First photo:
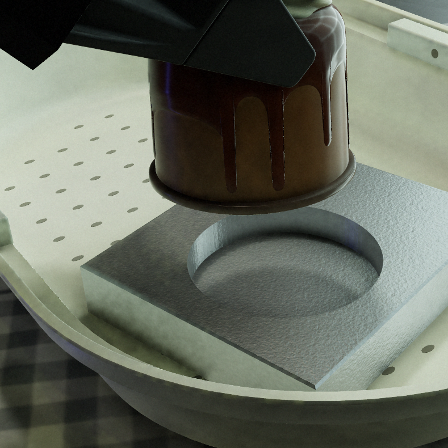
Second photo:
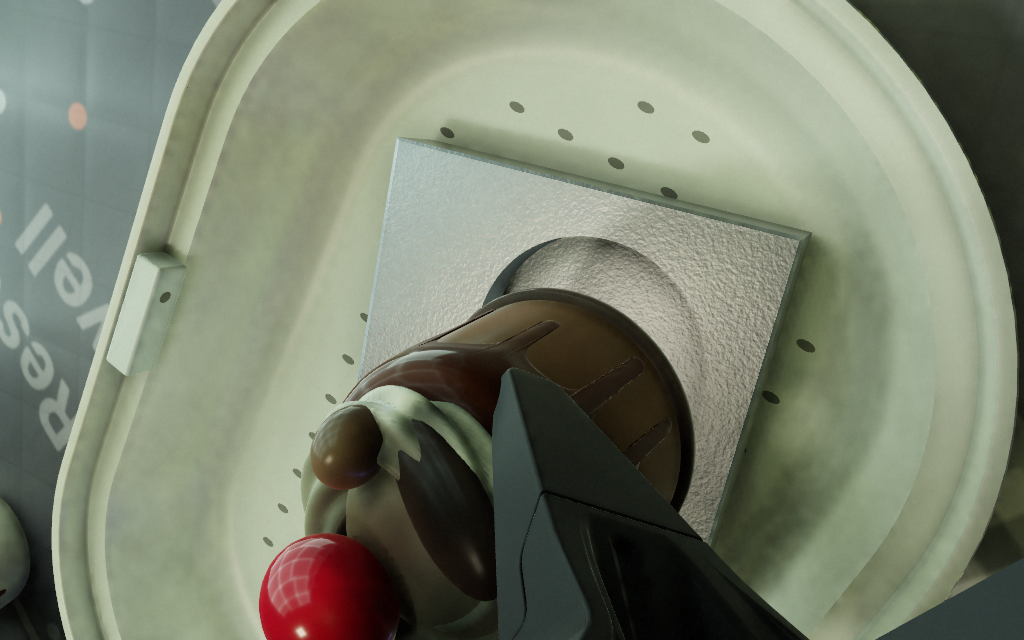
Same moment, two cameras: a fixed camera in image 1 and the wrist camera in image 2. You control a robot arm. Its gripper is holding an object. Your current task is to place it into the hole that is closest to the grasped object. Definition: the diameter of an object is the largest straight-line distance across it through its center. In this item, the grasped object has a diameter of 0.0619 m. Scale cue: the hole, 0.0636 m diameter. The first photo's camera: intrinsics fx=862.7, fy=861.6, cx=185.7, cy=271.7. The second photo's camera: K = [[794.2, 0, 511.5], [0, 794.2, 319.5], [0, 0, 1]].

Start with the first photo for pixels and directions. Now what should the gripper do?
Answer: Tilt the object's back end 7° closer to the camera, pivoting on its leading end. Move the object 10 mm right and 3 mm farther from the camera. Then push it straight in.
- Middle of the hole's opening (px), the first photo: (283, 257)
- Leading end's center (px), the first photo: (251, 172)
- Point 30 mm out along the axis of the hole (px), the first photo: (283, 178)
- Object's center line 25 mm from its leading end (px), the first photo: (248, 92)
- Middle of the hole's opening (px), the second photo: (583, 358)
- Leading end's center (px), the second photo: (560, 425)
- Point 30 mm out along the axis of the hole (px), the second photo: (538, 385)
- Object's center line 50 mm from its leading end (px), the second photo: (422, 521)
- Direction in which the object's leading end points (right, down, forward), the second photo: [0.51, -0.21, 0.83]
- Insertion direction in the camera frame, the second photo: [0.42, -0.16, 0.89]
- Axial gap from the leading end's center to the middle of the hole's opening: 35 mm
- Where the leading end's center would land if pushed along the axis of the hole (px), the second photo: (609, 388)
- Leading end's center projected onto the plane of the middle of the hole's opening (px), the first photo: (254, 263)
